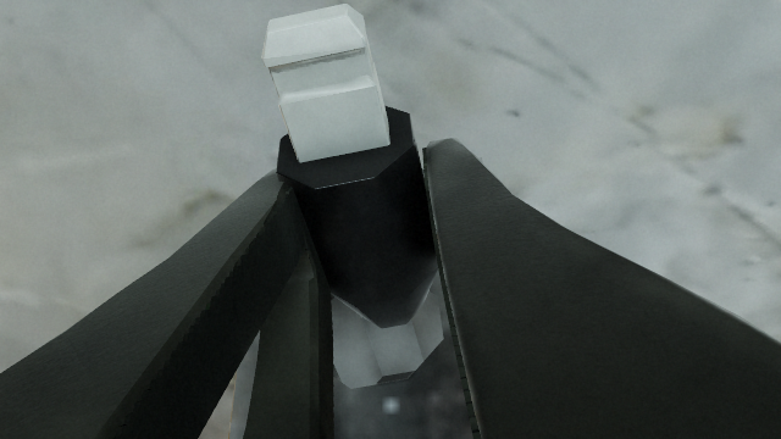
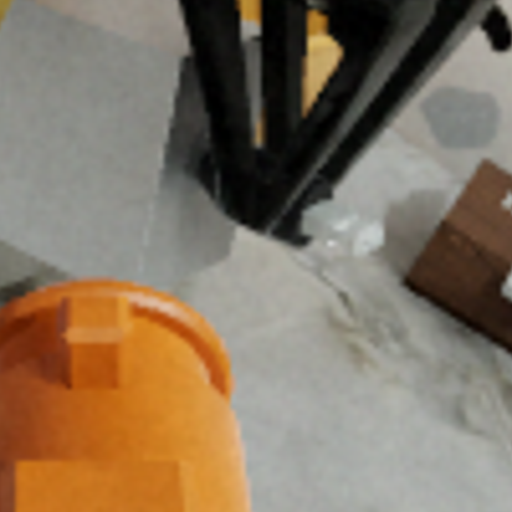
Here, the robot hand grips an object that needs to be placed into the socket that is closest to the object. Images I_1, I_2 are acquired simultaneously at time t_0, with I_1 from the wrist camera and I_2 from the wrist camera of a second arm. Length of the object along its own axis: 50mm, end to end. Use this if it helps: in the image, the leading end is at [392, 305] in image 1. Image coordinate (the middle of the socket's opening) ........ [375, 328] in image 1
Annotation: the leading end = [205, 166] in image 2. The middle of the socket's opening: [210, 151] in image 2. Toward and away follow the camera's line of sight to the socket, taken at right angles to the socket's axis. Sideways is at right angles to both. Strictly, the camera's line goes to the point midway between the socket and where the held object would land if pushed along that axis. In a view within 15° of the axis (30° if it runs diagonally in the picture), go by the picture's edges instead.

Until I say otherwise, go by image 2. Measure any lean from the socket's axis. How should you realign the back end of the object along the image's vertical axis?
Tilt it up

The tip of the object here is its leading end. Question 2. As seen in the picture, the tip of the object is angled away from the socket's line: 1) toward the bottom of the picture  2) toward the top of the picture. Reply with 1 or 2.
2

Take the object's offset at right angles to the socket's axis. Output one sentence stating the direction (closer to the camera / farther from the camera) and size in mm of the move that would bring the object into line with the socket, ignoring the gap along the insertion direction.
Move it 2 mm farther from the camera.

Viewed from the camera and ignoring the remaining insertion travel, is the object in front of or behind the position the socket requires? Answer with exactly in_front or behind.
in_front

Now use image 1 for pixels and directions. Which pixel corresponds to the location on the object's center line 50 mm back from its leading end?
[307, 16]

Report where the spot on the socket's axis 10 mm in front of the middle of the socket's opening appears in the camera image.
[361, 287]

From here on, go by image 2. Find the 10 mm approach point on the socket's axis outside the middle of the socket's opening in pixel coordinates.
[243, 164]

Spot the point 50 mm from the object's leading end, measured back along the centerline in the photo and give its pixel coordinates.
[374, 243]

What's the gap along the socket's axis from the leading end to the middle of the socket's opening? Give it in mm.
1 mm

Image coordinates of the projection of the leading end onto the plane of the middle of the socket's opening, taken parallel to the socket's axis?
[201, 164]

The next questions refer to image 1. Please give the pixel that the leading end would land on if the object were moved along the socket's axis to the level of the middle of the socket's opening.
[394, 310]
